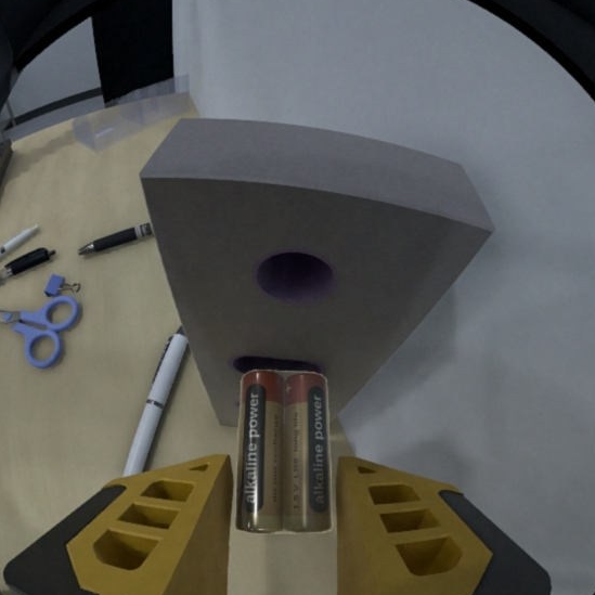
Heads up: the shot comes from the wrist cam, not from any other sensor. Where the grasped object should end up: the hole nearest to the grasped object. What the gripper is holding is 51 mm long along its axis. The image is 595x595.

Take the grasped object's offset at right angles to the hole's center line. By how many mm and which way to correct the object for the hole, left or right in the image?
3 mm left

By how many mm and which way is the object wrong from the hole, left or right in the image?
3 mm right

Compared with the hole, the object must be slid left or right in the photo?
Left

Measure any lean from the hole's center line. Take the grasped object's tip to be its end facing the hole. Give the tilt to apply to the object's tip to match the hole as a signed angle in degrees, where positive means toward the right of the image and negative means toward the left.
+3°

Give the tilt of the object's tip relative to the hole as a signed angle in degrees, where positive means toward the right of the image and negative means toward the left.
-3°

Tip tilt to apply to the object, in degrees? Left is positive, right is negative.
-3°

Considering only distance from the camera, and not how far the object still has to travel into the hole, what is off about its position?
It is too close to the camera

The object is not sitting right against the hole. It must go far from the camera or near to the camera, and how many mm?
Far from the camera, by 4 mm.

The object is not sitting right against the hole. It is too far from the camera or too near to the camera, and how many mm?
Too near to the camera, by 4 mm.
